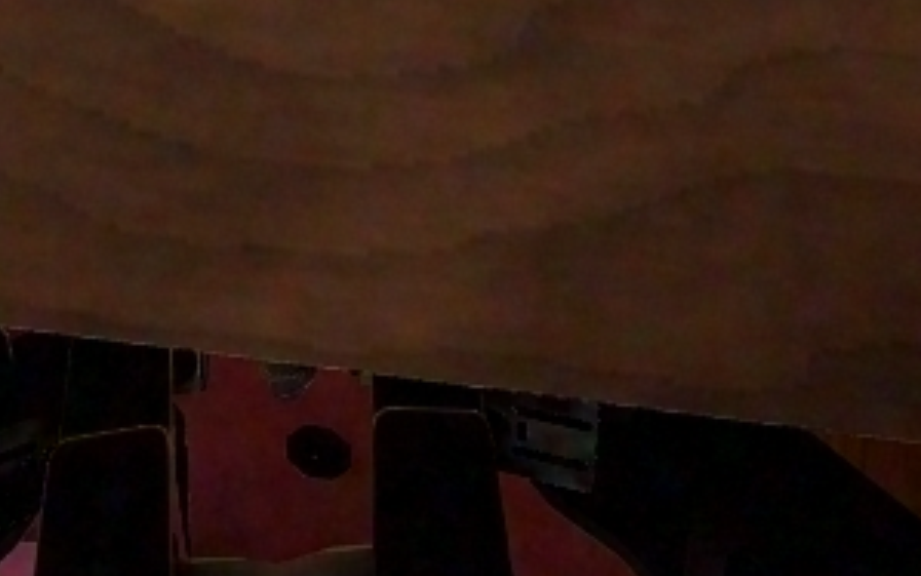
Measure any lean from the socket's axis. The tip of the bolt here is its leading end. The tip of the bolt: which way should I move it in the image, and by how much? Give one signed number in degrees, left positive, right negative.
13°
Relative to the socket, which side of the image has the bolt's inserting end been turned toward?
Right
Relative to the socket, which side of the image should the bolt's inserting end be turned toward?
Left
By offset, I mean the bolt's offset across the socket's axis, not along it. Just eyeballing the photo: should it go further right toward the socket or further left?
It should go further right.
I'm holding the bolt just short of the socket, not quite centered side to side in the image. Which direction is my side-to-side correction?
Rightward.
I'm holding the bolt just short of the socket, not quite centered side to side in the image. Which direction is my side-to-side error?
Leftward.
